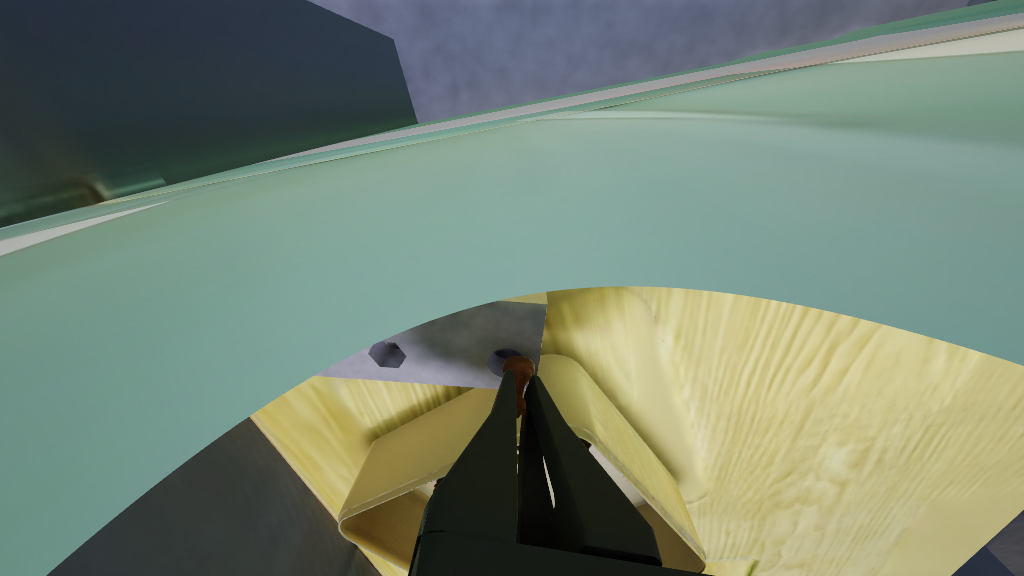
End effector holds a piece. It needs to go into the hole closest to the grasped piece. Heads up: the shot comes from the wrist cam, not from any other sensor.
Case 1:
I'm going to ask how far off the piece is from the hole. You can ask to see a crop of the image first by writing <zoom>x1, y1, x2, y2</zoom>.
<zoom>460, 320, 570, 430</zoom>
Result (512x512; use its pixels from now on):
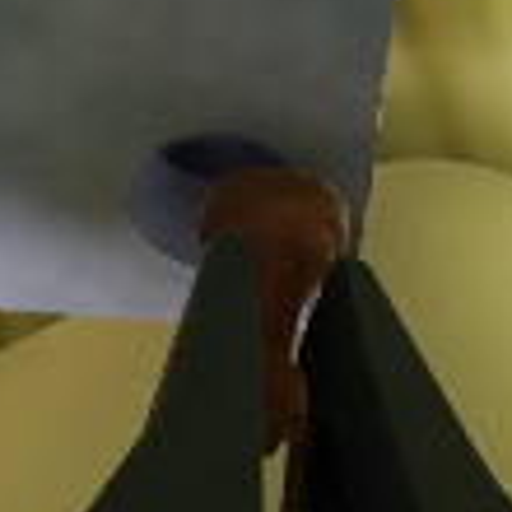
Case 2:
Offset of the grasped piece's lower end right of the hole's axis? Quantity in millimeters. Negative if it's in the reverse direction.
6.1
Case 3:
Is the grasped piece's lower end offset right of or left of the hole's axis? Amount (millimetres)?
Right, 6.1 mm
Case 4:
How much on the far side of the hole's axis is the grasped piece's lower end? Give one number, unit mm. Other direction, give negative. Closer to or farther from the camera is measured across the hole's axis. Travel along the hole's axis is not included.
-4.0
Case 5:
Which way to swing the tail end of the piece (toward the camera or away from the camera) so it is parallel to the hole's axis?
Toward
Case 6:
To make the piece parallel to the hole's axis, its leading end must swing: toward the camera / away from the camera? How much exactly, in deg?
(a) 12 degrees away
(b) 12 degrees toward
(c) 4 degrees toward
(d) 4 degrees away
a
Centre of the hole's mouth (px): (217, 203)
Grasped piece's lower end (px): (274, 210)
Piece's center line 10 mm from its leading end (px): (267, 295)
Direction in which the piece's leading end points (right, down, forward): [0.09, -0.67, 0.74]
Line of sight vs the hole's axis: 43 degrees
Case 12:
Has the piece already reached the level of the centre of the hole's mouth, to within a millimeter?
No
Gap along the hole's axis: 5.0 mm
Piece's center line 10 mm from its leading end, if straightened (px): (272, 281)
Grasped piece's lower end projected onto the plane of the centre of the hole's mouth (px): (274, 178)
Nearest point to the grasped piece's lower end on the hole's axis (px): (215, 236)
